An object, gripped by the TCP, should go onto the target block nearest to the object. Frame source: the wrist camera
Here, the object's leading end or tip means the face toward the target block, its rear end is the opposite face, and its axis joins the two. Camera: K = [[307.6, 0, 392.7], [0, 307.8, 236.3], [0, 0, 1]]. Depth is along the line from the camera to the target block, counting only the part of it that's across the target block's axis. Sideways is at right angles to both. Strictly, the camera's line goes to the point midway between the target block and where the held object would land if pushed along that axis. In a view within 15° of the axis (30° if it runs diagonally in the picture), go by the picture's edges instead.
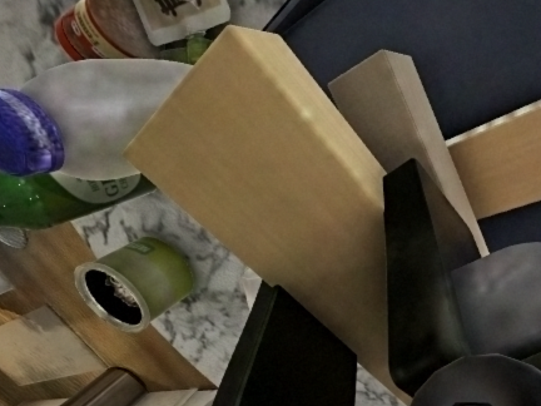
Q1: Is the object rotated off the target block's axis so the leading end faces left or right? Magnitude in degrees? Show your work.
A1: Leading end at (370, 245)
10 mm back along its center line: (363, 273)
If it were straight, that would be at (352, 271)
The difference has a component of 10.9 px right
At about 5.46 px/mm, that's 10.9 / 5.46 = 2.0 mm
Its rear end leans asin(2.0 / 10) = 12° that way, so its leading end points left
So: left, 12°
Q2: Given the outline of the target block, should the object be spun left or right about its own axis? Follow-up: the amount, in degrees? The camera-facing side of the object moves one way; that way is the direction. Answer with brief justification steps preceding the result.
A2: Across its leading end, its midline runs from (228, 87) to (463, 349)
Matched to the target block, that would run from (257, 62) to (439, 357)
So it's rolled about 10° left
So: right, 10°
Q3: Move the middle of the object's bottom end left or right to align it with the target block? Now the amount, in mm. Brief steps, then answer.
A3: Leading end at (370, 245), target block at (425, 224)
Gap along the axis ≈ 14.4 mm
Pushed straight on, it lands at (389, 218)
Its miss has a component of 33.7 px left
Scale that way ≈ 4.04 px/mm
Offset = 33.7 / 4.04 = 8.3 mm
So: right, 8.3 mm
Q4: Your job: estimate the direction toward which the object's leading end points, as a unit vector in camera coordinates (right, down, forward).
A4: [0.07, -0.49, 0.87]
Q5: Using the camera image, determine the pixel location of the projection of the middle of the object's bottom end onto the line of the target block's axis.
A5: (412, 253)
